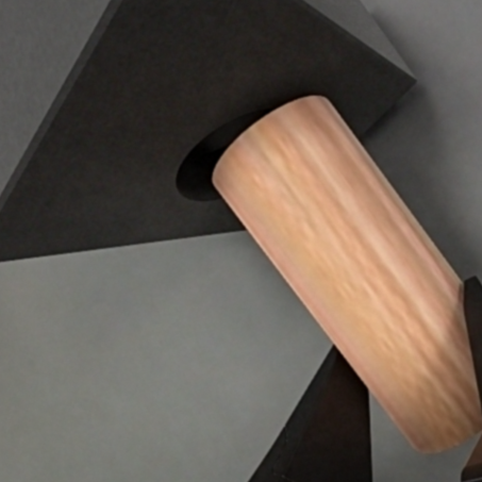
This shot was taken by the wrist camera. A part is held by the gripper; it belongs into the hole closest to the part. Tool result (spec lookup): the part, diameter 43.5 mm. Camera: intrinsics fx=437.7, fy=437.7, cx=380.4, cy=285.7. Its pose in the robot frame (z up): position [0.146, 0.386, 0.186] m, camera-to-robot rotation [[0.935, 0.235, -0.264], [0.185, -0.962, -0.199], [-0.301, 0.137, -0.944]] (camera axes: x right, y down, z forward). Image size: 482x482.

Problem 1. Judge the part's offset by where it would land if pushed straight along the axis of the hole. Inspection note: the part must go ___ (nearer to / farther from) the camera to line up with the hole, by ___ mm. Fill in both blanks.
Farther from, 5 mm
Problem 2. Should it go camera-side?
No.
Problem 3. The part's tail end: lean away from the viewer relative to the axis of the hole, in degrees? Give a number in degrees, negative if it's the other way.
6
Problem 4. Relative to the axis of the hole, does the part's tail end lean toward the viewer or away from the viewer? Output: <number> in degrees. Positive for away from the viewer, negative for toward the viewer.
6
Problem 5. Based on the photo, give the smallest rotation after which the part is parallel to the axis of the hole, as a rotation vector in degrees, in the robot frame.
[-5, -5, 0]
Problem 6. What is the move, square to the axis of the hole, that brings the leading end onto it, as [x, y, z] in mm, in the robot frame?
[-7.8, -8.5, -0.9]
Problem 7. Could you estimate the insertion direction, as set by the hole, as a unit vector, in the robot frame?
[-0.74, 0.68, 0.00]
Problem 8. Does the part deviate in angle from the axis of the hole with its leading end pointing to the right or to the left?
Left
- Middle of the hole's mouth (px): [242, 158]
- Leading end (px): [273, 145]
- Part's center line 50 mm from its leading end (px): [370, 275]
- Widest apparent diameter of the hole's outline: 141 px
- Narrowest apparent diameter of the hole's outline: 68 px
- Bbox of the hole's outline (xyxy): [175, 108, 301, 201]
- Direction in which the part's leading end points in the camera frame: [-0.60, -0.80, -0.05]
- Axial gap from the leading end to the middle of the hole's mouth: 0.4 cm
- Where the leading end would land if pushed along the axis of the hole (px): [265, 134]
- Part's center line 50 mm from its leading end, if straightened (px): [364, 278]
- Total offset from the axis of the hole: 1.2 cm
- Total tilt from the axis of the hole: 7°
